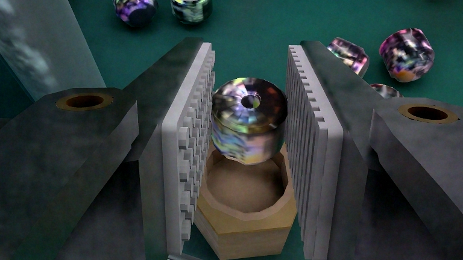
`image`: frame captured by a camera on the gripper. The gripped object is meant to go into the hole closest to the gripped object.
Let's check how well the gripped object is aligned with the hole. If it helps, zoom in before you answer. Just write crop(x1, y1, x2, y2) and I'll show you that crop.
crop(180, 50, 390, 260)
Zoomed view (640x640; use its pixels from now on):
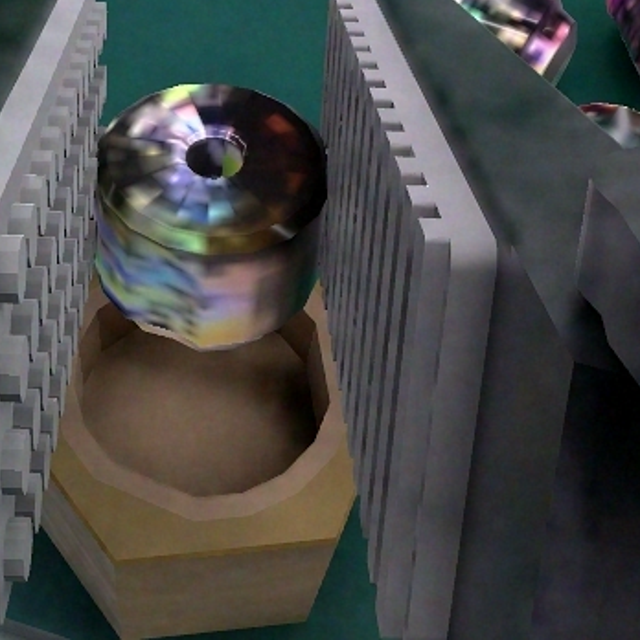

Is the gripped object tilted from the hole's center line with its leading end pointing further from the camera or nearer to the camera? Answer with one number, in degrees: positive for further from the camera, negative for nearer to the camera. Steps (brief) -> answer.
If it were straight, the gripped object would be seen about 27° from end-on
It's seen about 39° from end-on
Its back end leans 39 - 27 = 12° further from the camera, so its leading end points nearer to the camera
=> -12

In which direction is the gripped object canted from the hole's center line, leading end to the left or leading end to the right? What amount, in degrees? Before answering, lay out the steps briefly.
Leading end at (203, 291)
10 mm back along its center line: (209, 214)
If it were straight, that would be at (207, 234)
The difference has a component of 1.3 px to the right
At about 12.33 px/mm, that's 1.3 / 12.33 = 0.1 mm
Its back end leans asin(0.1 / 10) = 1° that way, so its leading end points to the left
=> 1° left

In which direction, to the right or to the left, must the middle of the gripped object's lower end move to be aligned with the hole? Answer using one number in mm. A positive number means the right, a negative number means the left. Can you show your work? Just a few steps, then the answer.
Leading end at (203, 291), hole at (202, 373)
Gap along the axis ≈ 16.3 mm
Pushed straight in, it lands at (198, 367)
Its miss has a component of 4.8 px to the left
Scale that way ≈ 10.2 px/mm
Offset = 4.8 / 10.2 = 0.5 mm
=> 0.5

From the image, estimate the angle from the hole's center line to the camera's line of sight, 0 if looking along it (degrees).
24

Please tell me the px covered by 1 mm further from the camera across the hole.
9.3

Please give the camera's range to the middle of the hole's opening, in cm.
12.9 cm

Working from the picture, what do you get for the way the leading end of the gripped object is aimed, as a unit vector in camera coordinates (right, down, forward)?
[-0.02, 0.65, 0.76]

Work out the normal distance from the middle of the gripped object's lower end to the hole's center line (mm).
0.8
